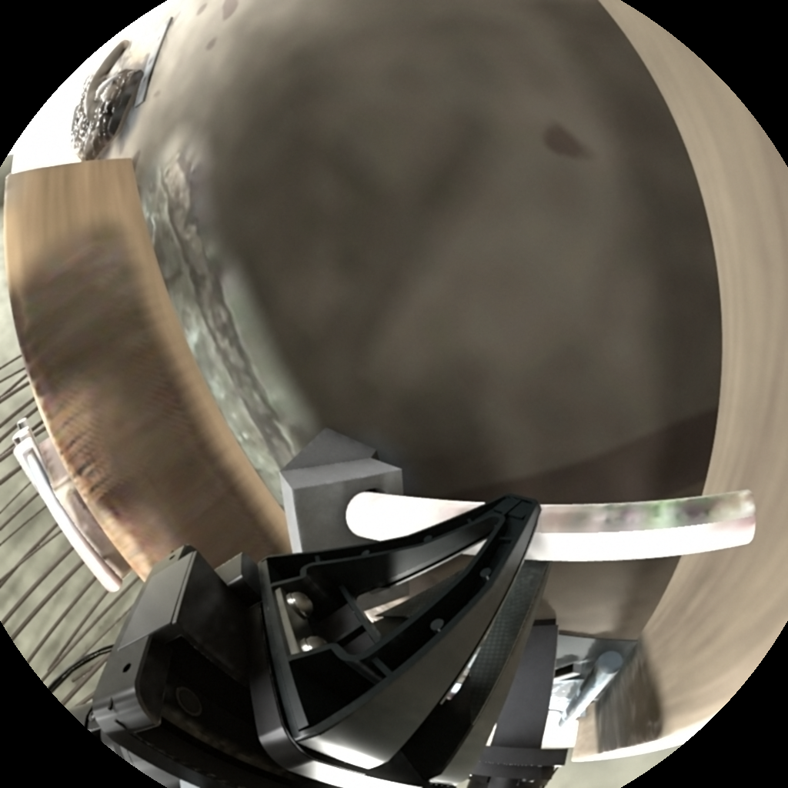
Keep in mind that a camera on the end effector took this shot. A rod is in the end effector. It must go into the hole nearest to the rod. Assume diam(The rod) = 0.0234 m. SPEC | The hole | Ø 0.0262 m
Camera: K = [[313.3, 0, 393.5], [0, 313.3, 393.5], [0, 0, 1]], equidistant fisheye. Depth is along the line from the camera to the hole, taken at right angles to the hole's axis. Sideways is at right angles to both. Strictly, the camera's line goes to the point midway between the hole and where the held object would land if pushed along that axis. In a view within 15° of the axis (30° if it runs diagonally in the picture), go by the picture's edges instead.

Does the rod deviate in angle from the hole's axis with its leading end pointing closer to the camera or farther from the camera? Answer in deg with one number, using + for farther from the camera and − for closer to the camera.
-1
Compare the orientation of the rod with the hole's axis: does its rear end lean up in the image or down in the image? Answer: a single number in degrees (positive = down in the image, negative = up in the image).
-15
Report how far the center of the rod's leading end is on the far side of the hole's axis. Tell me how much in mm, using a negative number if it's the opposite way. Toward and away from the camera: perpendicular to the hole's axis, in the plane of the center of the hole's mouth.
-4.8
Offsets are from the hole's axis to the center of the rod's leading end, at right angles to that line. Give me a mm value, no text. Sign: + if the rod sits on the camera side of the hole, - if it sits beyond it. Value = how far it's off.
4.8
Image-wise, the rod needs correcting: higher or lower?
Higher
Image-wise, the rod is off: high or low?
Low
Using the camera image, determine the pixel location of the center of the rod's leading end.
(365, 514)
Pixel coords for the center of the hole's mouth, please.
(373, 511)
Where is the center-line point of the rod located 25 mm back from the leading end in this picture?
(396, 519)
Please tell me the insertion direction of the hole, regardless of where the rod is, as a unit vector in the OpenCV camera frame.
[-0.49, 0.03, 0.87]
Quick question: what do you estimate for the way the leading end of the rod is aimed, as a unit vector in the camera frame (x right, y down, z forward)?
[-0.63, 0.21, 0.75]
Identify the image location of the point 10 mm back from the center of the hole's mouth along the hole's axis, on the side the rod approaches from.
(381, 517)
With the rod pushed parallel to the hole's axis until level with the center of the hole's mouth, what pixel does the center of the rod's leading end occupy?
(362, 512)
